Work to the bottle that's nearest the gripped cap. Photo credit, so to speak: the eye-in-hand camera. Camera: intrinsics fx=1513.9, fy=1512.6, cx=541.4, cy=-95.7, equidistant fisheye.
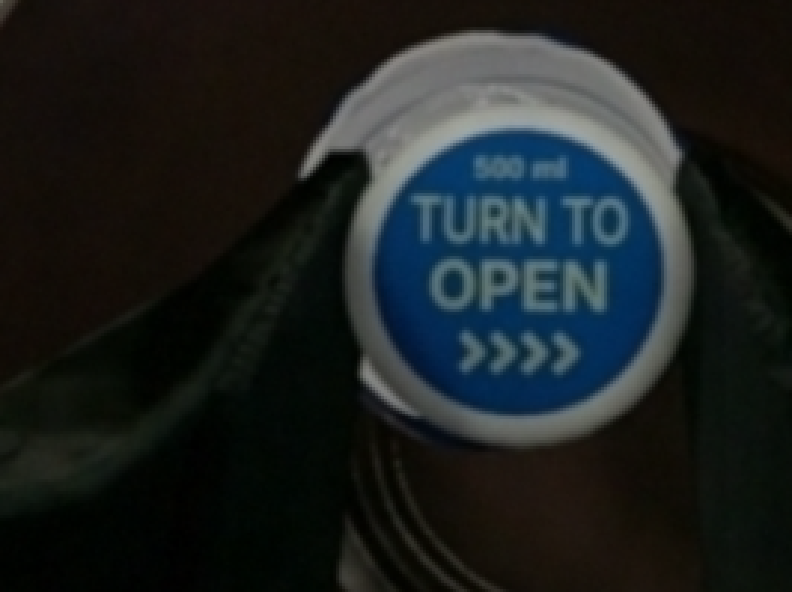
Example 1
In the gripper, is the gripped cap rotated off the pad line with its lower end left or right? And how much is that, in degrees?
0°
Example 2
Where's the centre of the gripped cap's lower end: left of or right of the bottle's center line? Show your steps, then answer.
Lower end at [522, 283], bottle at [480, 190]
Gap along the axis ≈ 24.8 mm
Pushed straight on, it lands at [528, 303]
Its miss has a component of 48.4 px right
Scale that way ≈ 9.01 px/mm
Offset = 48.4 / 9.01 = 5.4 mm
=> right
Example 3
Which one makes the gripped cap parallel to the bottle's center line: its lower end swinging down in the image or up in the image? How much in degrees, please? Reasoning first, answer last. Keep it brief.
Lower end at [522, 283]
10 mm back along its center line: [519, 275]
If it were straight, that would be at [518, 273]
The difference has a component of 2.2 px down in the image
At about 11.23 px/mm, that's 2.2 / 11.23 = 0.2 mm
Its back end leans asin(0.2 / 10) = 1° that way, so its lower end points up in the image
=> down, 1°
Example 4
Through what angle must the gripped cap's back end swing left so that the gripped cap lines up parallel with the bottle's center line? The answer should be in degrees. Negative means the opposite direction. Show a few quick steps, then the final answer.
Lower end at [522, 283]
10 mm back along its center line: [519, 275]
If it were straight, that would be at [518, 273]
The difference has a component of 0.8 px right
At about 11.4 px/mm, that's 0.8 / 11.4 = 0.1 mm
Its back end leans asin(0.1 / 10) = 1° that way, so its lower end points left
=> 1
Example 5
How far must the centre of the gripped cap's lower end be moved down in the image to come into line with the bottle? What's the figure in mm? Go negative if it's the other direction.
-12.7
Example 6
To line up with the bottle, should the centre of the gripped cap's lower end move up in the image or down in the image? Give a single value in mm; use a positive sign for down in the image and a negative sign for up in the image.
-12.7
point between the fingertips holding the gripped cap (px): [522, 141]
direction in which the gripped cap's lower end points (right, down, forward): [0.01, 0.31, 0.95]
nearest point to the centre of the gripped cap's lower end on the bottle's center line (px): [466, 151]
